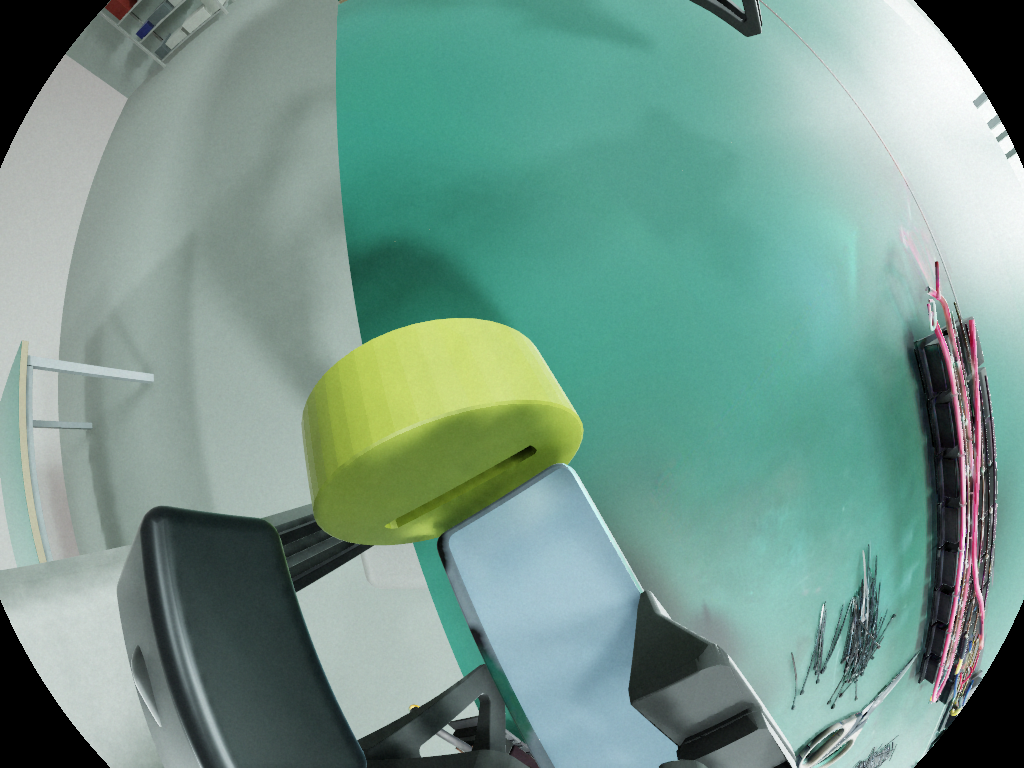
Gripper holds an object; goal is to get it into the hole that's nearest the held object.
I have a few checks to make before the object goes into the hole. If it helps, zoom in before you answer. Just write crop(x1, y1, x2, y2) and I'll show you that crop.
crop(270, 258, 780, 768)
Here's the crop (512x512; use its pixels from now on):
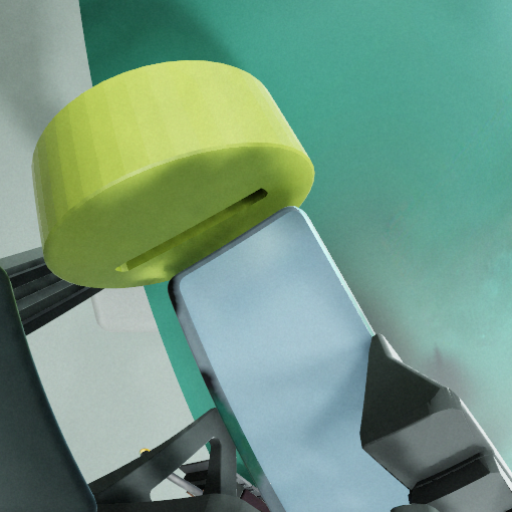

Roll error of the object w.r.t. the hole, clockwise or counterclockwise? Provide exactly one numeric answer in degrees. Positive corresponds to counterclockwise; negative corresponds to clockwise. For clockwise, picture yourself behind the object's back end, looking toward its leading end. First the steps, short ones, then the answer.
Across its leading end, its midline runs from [170, 278] to [290, 203]
Matched to the hole, that would run from [165, 278] to [293, 206]
So it's rolled about 8° counterclockwise
Final answer: 8

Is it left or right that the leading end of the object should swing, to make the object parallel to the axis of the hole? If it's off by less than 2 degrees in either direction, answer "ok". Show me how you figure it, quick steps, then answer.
Leading end at [226, 245]
50 mm back along its center line: [274, 344]
If it were straight, that would be at [272, 345]
The difference has a component of 1.8 px right
At about 2.4 px/mm, that's 1.8 / 2.4 = 0.8 mm
Its back end leans asin(0.8 / 50) = 1° that way, so its leading end points left
Final answer: ok

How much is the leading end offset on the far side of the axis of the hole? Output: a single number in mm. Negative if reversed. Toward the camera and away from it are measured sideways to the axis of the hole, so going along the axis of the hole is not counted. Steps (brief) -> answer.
Leading end at [226, 245], hole at [187, 235]
Gap along the axis ≈ 7.7 mm
Pushed straight in, it lands at [220, 230]
Its miss has a component of 7.9 px away from the camera
Scale that way ≈ 0.79 px/mm
Offset = 7.9 / 0.79 = 10.0 mm
Final answer: 10.0
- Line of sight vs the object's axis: 71 degrees
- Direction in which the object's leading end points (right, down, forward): [-0.41, -0.73, 0.55]
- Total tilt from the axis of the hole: 1 degree
